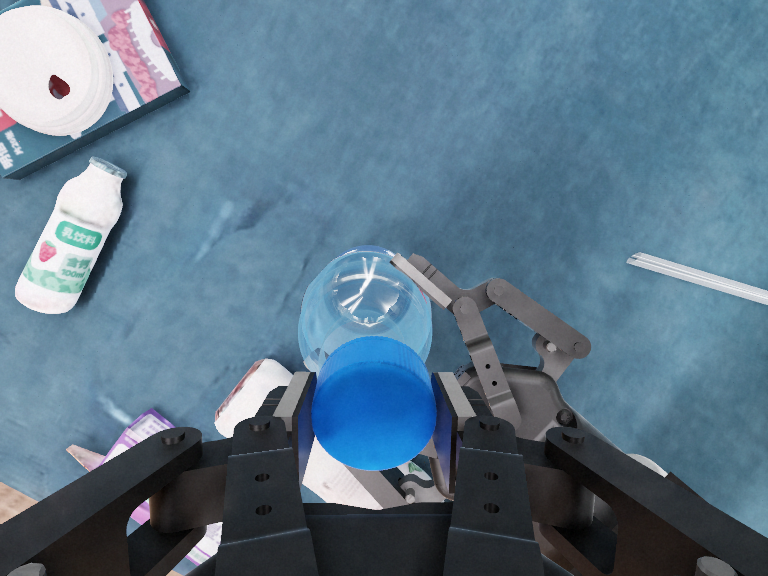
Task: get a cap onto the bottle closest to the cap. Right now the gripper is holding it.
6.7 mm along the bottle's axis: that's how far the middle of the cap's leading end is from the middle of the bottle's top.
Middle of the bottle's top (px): (363,364)
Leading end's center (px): (373,387)
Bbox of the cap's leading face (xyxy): [317, 335, 430, 436]
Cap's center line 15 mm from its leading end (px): (374,411)
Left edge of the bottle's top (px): (317,364)
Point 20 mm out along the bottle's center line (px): (362,384)
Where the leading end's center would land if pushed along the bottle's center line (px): (373,380)
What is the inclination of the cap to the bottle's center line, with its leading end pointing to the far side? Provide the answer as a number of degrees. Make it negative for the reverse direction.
-8
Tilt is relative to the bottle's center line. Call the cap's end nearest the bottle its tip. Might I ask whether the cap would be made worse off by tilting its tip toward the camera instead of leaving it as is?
Yes
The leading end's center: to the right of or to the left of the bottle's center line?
Right
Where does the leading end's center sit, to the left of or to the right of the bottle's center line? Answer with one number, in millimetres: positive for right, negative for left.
4
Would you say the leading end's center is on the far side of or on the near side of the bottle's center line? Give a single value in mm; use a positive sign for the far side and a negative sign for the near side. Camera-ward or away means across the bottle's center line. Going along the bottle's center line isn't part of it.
6
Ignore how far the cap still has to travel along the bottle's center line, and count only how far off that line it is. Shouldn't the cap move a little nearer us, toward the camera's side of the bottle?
Yes
